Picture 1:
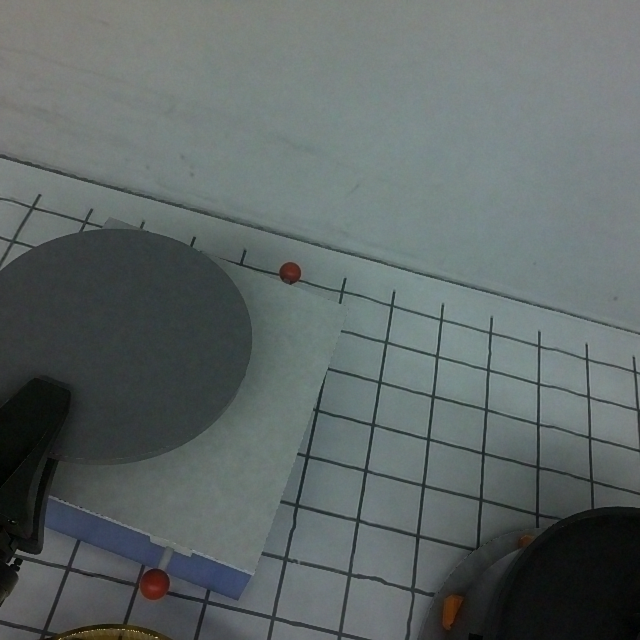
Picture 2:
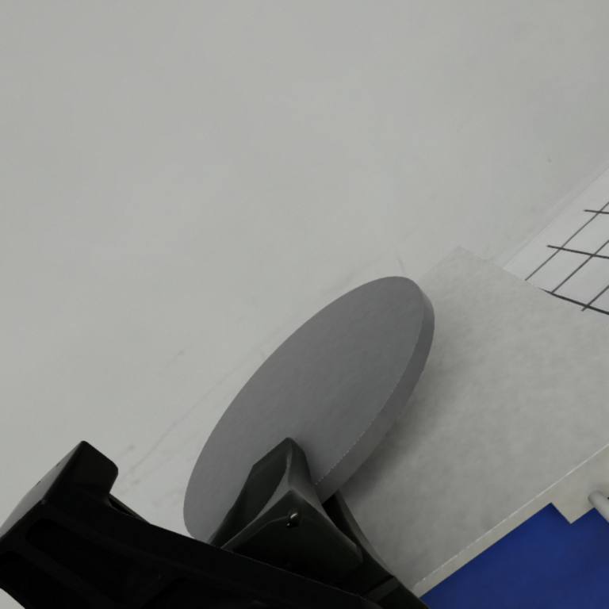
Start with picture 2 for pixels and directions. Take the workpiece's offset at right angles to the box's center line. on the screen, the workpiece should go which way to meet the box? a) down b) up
b
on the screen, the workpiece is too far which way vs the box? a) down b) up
a
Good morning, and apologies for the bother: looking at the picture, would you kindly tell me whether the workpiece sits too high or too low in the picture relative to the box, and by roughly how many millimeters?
Too low, by 31.2 mm
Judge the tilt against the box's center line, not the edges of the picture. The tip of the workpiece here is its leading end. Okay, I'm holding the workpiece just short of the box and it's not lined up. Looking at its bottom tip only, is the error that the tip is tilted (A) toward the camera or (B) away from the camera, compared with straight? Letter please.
A
